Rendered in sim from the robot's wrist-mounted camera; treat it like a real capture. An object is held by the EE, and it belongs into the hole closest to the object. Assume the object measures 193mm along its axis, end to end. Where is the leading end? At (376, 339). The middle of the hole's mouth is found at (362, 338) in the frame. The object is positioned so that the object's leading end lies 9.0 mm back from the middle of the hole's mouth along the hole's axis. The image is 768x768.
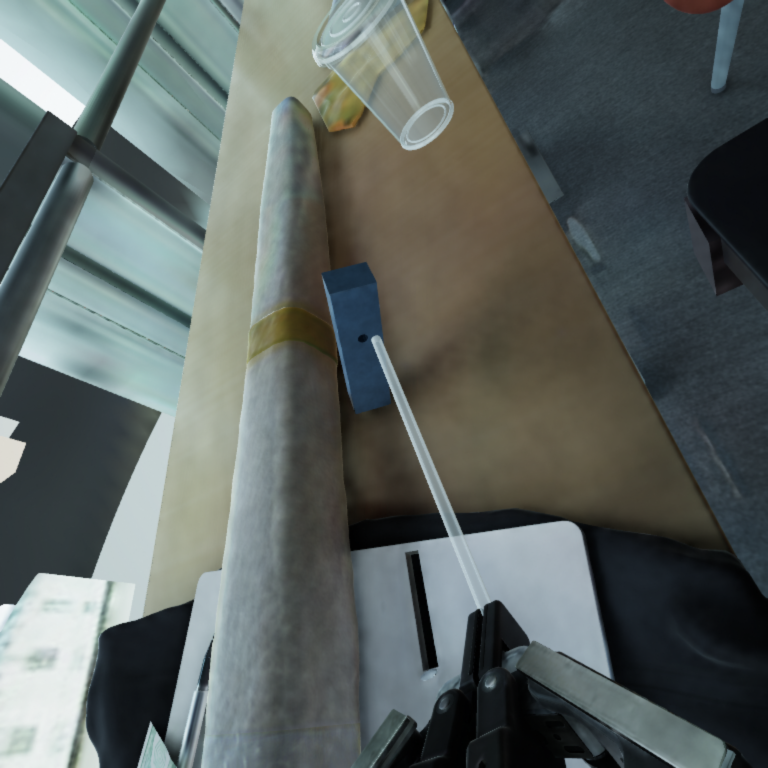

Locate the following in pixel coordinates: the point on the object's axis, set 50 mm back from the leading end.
(400, 398)
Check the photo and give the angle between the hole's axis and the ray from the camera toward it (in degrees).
43°
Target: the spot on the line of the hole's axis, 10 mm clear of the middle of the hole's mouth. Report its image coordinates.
(367, 348)
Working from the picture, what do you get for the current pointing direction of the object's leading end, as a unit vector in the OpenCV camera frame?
[-0.28, -0.71, 0.65]
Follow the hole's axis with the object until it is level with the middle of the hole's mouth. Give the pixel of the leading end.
(372, 329)
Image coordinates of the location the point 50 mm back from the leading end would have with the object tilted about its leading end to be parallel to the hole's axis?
(401, 397)
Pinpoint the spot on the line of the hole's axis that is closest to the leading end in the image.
(366, 347)
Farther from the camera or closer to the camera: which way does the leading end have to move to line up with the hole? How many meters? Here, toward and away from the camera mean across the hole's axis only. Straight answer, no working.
farther, 0.0036 m
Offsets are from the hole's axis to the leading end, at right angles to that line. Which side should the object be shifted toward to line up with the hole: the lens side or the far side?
the far side
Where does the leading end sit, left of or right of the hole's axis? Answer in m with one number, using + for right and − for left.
0.0074
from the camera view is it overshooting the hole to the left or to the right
to the right
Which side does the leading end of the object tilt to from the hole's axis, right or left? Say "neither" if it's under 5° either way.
neither
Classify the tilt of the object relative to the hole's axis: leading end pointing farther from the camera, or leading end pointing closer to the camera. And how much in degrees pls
closer, 1°
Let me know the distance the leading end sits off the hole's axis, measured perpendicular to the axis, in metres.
0.0082 m
